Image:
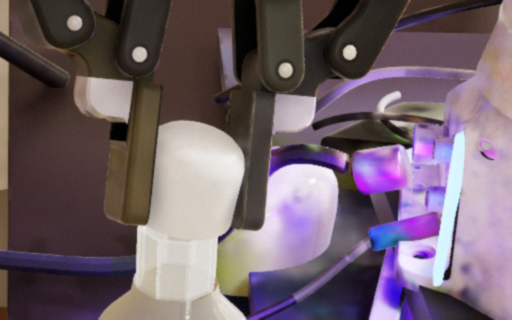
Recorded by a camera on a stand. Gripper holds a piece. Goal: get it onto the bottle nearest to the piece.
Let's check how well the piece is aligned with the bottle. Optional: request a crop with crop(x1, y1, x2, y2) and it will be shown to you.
crop(80, 110, 270, 300)
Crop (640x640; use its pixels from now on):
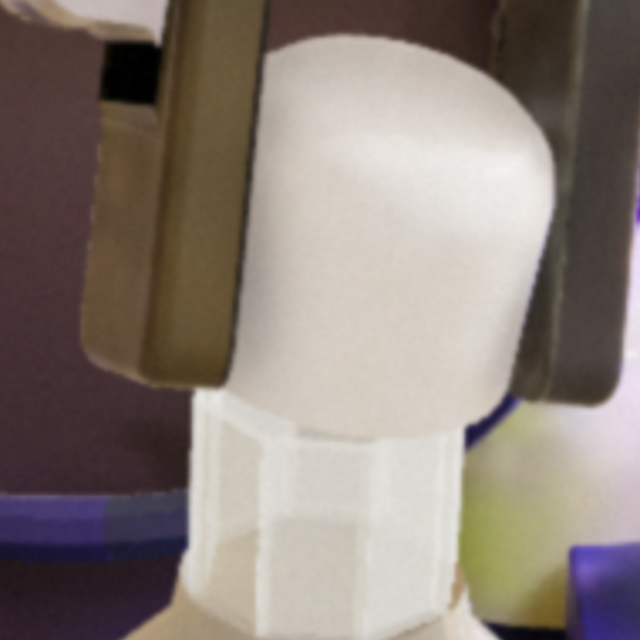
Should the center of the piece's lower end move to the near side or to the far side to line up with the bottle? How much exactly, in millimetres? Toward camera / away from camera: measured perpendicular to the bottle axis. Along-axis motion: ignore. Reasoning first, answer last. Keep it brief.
Leading end at (336, 343), bottle at (331, 384)
Gap along the axis ≈ 4.8 mm
Pushed straight on, it lands at (335, 395)
Its miss has a component of 10.8 px to the near side
Scale that way ≈ 5.77 px/mm
Offset = 10.8 / 5.77 = 1.9 mm
Answer: Far side, 1.9 mm
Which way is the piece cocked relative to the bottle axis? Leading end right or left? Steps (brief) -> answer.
Leading end at (336, 343)
20 mm back along its center line: (391, 133)
If it were straight, that would be at (344, 122)
The difference has a component of 47.2 px right
At about 12.53 px/mm, that's 47.2 / 12.53 = 3.8 mm
Its rear end leans asin(3.8 / 20) = 11° that way, so its leading end points left
Answer: Left
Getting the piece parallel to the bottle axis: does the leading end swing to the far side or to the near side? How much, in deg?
Near side, 3°
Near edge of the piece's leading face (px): (331, 436)
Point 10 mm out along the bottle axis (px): (334, 276)
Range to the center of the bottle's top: 46.7 cm
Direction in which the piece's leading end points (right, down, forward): [-0.24, 0.85, 0.47]
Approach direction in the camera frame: [-0.05, 0.90, 0.44]
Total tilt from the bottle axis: 11°
